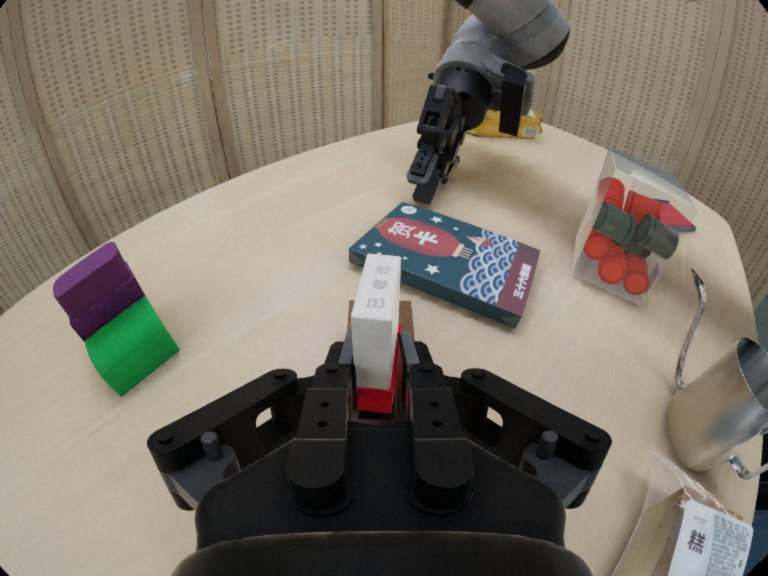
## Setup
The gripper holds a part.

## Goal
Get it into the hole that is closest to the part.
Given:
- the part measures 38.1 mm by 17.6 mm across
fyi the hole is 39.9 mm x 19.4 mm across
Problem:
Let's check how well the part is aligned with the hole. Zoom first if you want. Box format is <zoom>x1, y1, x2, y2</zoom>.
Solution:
<zoom>280, 230, 520, 470</zoom>
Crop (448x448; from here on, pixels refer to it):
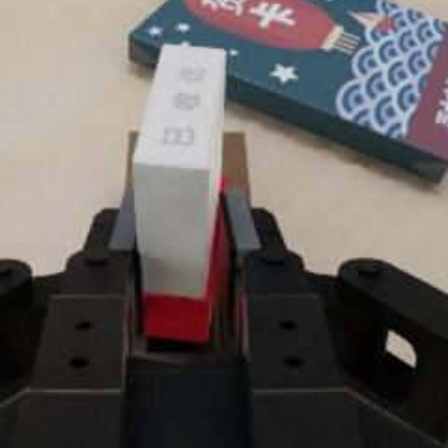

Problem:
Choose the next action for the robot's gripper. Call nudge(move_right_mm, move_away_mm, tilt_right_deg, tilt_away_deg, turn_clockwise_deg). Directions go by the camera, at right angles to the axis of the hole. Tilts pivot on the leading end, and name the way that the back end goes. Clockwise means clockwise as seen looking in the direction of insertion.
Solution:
nudge(-0.2, -0.1, 0, -1, -8)

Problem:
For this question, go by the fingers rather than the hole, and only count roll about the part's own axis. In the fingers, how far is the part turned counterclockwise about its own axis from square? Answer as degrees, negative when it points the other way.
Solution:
-8.0

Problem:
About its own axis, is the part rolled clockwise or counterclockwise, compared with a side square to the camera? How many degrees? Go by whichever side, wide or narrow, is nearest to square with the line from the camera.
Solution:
Clockwise, 7.7 degrees

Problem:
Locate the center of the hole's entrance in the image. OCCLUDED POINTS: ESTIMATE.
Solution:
(181, 287)

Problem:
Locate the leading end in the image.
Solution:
(182, 276)

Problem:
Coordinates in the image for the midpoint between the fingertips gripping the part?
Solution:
(184, 235)

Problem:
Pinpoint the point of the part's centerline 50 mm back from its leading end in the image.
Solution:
(183, 153)

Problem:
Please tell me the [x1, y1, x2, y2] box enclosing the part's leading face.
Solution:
[138, 216, 222, 343]

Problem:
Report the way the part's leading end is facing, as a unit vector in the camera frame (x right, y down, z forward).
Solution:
[-0.02, 0.72, 0.69]

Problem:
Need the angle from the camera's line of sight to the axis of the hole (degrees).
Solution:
28.6 degrees

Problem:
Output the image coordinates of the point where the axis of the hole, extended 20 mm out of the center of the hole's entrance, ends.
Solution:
(182, 249)

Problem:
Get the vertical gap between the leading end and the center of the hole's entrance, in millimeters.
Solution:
6.3 mm

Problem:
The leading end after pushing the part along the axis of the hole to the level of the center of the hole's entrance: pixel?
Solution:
(182, 287)

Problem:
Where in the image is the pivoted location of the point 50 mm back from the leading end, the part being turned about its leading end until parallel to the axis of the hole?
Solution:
(184, 155)
